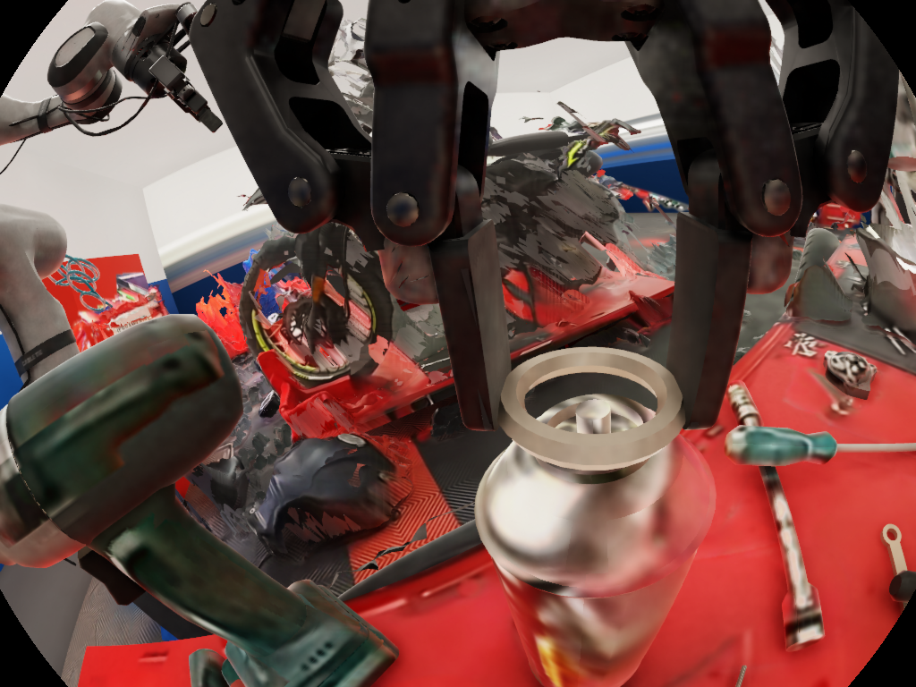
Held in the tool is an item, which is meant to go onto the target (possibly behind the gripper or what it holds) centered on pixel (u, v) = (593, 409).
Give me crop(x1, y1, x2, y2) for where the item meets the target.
crop(460, 300, 740, 580)
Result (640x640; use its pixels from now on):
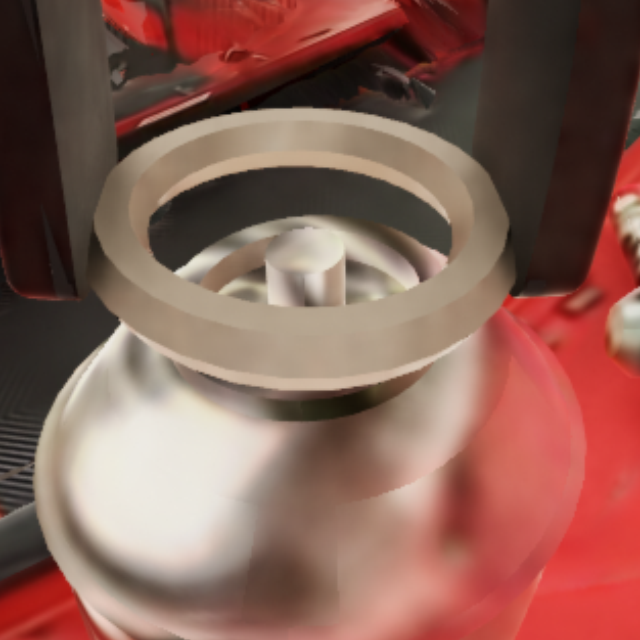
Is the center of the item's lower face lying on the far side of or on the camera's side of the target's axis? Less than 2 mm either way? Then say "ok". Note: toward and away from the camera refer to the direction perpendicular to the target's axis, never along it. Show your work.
Bottom at [299, 247], target at [304, 250]
Gap along the axis ≈ 2.7 mm
Pushed straight on, it lands at [300, 271]
Its miss has a component of 20.1 px towards the camera
Scale that way ≈ 6.06 px/mm
Offset = 20.1 / 6.06 = 3.3 mm
=> Camera's side
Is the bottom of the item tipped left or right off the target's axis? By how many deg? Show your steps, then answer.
Bottom at [299, 247]
10 mm back along its center line: [303, 153]
If it were straight, that would be at [292, 154]
The difference has a component of 11.2 px right
At about 11.2 px/mm, that's 11.2 / 11.2 = 1.0 mm
Its back end leans asin(1.0 / 10) = 6° that way, so its bottom points left
=> Left, 6°
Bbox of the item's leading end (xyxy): [89, 148, 505, 398]
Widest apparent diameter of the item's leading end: 417 px
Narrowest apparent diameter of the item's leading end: 249 px
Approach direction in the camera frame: [0.24, 0.90, 0.36]
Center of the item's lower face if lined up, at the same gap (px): [303, 227]
